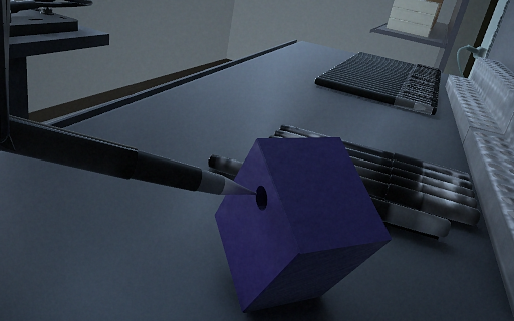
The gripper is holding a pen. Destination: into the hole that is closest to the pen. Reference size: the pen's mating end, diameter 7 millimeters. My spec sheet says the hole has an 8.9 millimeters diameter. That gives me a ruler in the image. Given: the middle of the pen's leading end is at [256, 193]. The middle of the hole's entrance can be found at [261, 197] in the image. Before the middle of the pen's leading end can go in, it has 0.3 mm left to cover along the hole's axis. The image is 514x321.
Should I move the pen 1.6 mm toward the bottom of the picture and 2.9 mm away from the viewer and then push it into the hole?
No. That move goes the wrong way. Swing the pen's rear end 15 degrees toward the bottom of the picture and 5 degrees away from the viewer, pivoting on its leading end. Move the pen 1.6 mm toward the bottom of the picture and 2.9 mm toward the viewer. Then guide it straight in.
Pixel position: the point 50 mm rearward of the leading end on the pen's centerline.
[118, 160]
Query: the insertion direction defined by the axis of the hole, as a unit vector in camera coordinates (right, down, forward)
[0.89, -0.04, 0.46]
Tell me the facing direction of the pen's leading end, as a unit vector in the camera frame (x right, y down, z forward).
[0.83, 0.24, 0.50]
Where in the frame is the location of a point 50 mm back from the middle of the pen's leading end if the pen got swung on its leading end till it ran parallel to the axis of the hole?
[112, 205]
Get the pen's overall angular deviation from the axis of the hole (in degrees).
16 degrees
